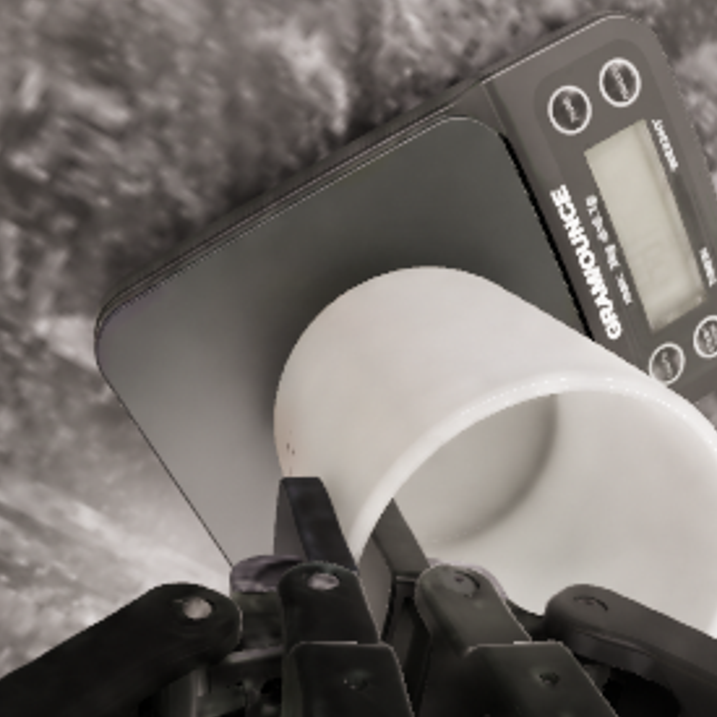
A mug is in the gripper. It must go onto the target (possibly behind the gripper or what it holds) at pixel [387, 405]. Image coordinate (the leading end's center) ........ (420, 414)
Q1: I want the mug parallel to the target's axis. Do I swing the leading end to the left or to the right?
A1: Left
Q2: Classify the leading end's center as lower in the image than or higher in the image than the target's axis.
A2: Higher
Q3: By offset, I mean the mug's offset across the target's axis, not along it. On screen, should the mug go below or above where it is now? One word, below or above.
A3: below
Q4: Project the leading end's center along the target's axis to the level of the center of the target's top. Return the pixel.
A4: (401, 391)
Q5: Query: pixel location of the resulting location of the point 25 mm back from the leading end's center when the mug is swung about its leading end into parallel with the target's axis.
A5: (451, 452)
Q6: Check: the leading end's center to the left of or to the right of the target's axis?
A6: Right
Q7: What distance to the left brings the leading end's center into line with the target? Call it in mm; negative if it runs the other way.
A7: 3.9
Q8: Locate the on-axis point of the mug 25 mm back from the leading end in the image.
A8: (447, 449)
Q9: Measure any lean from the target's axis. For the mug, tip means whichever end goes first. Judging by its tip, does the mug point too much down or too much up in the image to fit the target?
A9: down
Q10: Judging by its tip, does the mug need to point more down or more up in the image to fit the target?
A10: up
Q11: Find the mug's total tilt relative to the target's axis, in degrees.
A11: 4
